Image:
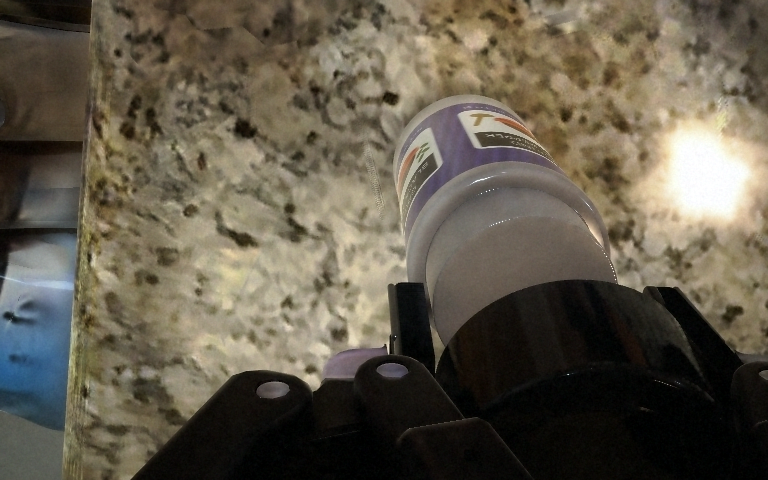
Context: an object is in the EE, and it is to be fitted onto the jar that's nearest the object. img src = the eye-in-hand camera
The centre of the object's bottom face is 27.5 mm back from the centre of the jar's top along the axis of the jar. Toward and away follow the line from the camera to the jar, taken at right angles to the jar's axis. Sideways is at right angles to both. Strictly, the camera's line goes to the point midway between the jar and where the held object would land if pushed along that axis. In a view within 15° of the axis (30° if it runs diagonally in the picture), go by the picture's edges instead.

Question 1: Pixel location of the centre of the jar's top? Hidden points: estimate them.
(525, 303)

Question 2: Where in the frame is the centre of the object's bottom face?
(561, 382)

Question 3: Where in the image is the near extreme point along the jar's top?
(490, 224)

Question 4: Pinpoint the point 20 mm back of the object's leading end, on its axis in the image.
(587, 471)

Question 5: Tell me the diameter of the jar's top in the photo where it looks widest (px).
189 px

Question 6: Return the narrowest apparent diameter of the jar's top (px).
164 px

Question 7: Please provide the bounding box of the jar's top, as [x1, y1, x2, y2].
[432, 216, 619, 384]

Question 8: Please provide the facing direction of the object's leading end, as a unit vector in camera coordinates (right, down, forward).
[-0.01, -0.54, 0.84]

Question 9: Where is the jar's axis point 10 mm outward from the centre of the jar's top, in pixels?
(535, 326)

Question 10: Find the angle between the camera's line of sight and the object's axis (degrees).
45°

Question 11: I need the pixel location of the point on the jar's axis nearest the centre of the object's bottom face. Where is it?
(556, 372)

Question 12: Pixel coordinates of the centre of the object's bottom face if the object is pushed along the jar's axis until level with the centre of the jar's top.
(529, 312)

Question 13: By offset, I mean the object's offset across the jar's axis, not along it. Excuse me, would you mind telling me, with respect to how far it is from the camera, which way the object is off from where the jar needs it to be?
Too far from the camera

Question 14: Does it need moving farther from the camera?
No.

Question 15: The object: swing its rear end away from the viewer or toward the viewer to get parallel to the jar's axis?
toward

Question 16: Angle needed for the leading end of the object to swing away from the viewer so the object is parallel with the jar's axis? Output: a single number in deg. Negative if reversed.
10

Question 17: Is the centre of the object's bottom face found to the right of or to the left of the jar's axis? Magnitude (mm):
0.0 mm

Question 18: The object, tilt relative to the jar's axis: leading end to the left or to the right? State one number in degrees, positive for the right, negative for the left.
5

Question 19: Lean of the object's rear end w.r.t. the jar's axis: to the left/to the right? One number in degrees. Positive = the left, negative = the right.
5
